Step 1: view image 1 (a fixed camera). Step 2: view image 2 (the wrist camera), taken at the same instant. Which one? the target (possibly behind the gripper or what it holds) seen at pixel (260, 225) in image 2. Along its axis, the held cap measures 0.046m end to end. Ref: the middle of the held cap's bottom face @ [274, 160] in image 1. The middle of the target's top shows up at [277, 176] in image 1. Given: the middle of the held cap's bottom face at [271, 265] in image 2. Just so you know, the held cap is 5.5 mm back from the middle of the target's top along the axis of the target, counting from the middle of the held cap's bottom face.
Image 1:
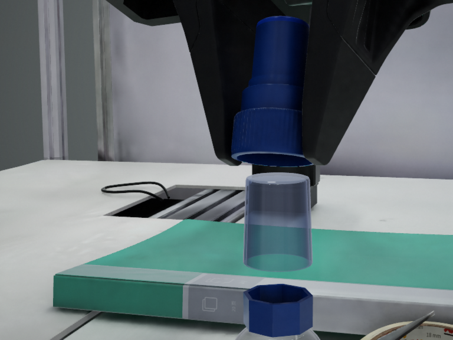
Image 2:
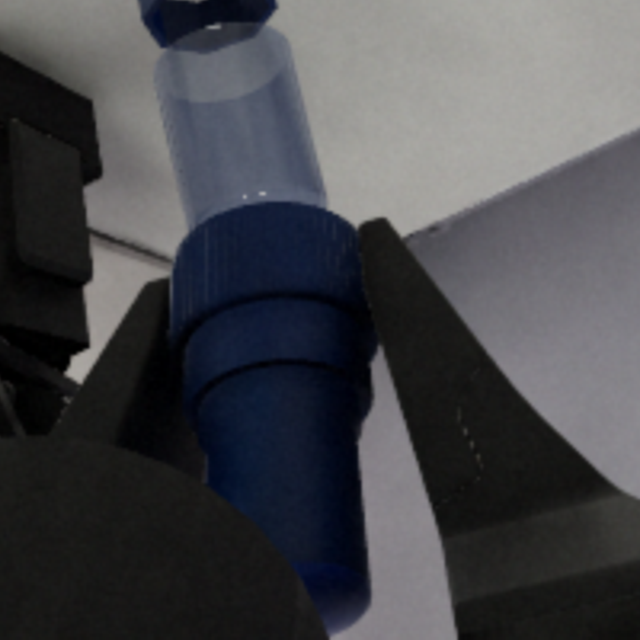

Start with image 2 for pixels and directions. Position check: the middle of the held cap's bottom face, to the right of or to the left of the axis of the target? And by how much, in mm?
0 mm
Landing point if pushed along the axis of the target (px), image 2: [263, 229]
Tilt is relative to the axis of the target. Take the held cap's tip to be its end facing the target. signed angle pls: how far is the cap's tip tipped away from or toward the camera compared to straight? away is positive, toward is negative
+15°
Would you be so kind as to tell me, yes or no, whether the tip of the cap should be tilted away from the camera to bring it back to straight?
No
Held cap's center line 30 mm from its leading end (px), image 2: [283, 475]
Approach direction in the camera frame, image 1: [0.01, 0.99, 0.14]
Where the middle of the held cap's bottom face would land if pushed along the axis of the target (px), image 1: [274, 177]
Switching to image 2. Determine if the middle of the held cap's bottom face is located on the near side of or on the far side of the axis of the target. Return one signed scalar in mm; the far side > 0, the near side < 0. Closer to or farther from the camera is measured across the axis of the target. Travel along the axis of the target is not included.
2
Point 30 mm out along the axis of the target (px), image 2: [310, 441]
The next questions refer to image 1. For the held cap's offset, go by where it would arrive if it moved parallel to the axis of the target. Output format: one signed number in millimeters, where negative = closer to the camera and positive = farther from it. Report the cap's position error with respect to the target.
-1
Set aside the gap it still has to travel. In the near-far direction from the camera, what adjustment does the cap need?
Move it farther from the camera.
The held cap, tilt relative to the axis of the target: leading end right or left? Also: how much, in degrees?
Left, 4°
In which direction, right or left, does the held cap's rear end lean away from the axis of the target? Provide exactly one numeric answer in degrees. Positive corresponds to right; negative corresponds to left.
4
